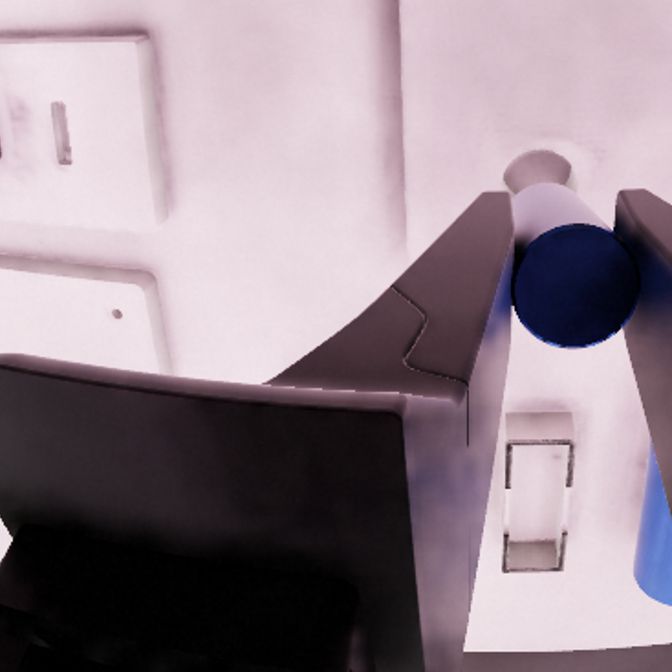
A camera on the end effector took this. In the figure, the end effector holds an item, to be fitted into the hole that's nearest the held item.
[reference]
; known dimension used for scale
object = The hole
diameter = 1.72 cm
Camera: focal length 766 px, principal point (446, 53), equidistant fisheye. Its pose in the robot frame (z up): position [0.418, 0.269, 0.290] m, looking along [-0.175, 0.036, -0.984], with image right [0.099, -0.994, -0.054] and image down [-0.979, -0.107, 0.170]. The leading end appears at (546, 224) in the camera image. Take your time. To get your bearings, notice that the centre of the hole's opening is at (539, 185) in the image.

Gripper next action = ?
Tilt the item's rear end 3° left and 13° away from the camera, pivoting on its leading end. Move the item 3.8 mm away from the camera. Then push it straight in.
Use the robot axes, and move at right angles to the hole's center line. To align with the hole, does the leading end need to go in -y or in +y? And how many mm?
-y, 1.2 mm
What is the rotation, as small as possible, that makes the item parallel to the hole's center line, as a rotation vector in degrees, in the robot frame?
[1, -14, 0]
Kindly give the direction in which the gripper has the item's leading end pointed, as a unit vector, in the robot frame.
[-0.23, -0.02, -0.97]
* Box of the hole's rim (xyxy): [501, 149, 577, 220]
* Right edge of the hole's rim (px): (577, 178)
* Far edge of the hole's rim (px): (545, 220)
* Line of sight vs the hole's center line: 20°
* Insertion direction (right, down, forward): [0.05, -0.17, 0.98]
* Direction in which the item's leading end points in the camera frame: [0.05, 0.07, 1.00]
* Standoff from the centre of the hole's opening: 31.8 mm
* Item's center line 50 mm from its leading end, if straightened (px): (571, 374)
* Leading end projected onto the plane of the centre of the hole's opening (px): (536, 170)
